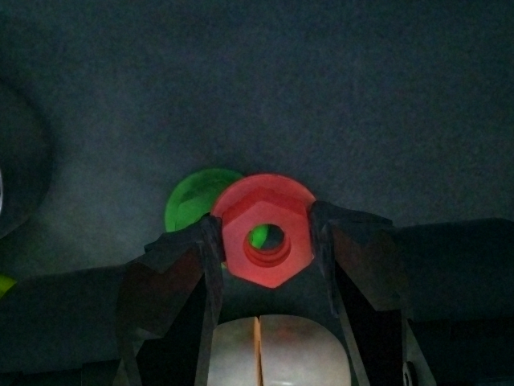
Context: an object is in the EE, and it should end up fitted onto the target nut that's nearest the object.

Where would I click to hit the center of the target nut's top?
[213, 231]
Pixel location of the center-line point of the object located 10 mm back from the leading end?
[267, 241]
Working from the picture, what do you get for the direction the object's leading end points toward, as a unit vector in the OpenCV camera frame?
[-0.01, -0.32, 0.95]
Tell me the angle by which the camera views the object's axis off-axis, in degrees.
23
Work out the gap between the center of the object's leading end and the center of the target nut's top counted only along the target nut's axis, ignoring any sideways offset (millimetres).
2
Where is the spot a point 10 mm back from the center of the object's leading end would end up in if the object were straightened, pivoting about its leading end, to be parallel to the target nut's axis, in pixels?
[266, 239]
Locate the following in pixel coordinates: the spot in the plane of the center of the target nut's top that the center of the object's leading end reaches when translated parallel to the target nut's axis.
[265, 226]
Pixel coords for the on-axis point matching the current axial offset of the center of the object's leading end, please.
[213, 232]
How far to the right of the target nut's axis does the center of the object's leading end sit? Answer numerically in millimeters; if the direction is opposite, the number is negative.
15
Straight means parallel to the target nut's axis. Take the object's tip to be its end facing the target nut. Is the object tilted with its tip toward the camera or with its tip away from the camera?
It's tilted 4° with its tip toward the camera.
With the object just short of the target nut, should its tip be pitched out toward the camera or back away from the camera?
Back away from the camera
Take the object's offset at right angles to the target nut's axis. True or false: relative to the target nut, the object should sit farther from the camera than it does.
True
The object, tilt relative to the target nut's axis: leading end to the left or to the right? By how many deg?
2° left
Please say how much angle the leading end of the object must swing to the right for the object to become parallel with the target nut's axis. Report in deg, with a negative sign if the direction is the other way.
2
